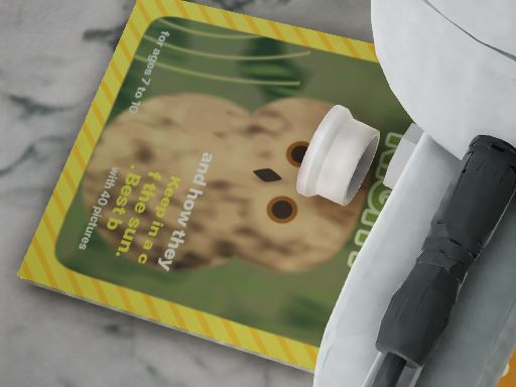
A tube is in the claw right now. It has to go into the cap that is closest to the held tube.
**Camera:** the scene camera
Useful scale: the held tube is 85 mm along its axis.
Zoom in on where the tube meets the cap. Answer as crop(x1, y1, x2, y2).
crop(250, 60, 490, 300)
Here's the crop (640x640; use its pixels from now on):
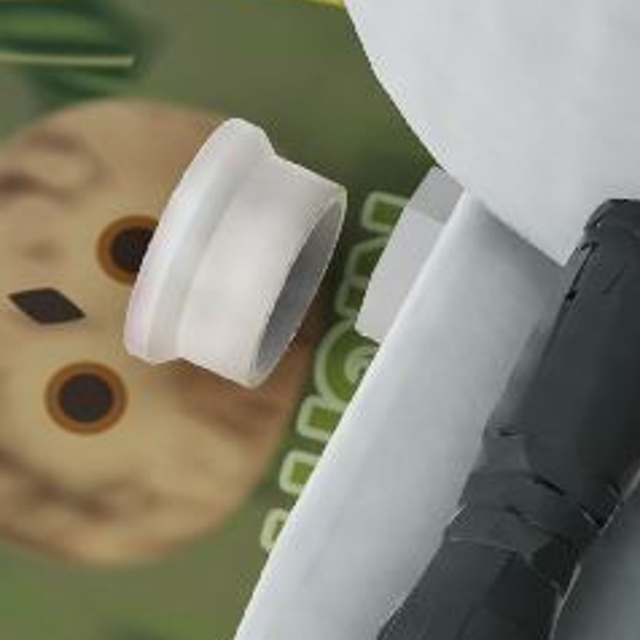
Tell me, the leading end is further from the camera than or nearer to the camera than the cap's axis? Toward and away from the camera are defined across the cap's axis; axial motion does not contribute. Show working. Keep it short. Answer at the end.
Leading end at (396, 251), cap at (299, 288)
Gap along the axis ≈ 10.8 mm
Pushed straight in, it lands at (318, 216)
Its miss has a component of 12.7 px nearer to the camera
Scale that way ≈ 1.28 px/mm
Offset = 12.7 / 1.28 = 9.9 mm
Answer: nearer
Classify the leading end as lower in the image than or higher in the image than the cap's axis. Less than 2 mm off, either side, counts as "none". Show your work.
Leading end at (396, 251), cap at (299, 288)
Gap along the axis ≈ 10.8 mm
Pushed straight in, it lands at (318, 216)
Its miss has a component of 73.9 px toward the top of the picture
Scale that way ≈ 7.83 px/mm
Offset = 73.9 / 7.83 = 9.4 mm
Answer: higher
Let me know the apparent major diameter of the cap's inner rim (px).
194
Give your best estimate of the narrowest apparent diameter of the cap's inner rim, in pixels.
31
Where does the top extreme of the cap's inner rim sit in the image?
(340, 199)
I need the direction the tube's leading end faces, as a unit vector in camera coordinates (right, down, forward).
[-0.87, -0.42, 0.25]
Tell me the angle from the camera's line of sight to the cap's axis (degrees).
81
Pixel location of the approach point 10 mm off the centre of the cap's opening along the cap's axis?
(368, 320)
